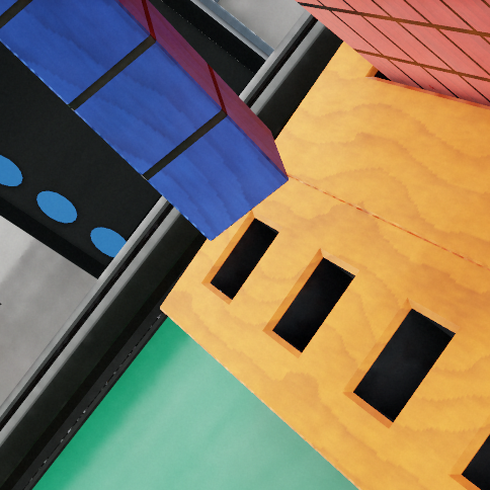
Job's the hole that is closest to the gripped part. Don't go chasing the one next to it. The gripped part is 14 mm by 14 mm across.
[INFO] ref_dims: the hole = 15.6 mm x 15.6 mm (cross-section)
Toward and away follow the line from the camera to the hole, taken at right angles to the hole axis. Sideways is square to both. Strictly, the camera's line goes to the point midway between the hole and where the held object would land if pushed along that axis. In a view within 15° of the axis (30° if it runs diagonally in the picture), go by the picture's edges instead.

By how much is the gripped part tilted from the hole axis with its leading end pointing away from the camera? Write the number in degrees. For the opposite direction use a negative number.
+8

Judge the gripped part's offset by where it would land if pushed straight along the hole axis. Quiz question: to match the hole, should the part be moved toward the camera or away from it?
Toward it

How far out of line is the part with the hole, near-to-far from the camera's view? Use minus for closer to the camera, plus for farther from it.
+7 mm

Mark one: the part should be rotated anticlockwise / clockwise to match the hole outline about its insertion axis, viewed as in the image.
anticlockwise

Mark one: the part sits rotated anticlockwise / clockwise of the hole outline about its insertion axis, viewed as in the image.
clockwise

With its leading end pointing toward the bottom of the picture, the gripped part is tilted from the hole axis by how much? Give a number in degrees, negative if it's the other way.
+8

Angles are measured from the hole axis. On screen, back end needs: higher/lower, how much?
Lower, 8°

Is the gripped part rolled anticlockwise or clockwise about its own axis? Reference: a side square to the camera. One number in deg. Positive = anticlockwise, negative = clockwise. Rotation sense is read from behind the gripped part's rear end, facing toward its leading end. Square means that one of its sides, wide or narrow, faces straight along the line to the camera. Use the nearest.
-14

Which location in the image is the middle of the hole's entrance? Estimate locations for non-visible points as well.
[398, 360]

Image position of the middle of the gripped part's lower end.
[242, 186]

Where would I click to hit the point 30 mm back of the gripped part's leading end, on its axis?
[95, 38]

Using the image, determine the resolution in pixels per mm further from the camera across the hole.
3.4

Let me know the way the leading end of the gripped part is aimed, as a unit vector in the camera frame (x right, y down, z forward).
[0.60, 0.54, 0.59]

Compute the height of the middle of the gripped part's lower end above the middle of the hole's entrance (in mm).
33 mm

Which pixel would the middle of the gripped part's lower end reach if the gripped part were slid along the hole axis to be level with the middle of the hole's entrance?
[407, 307]
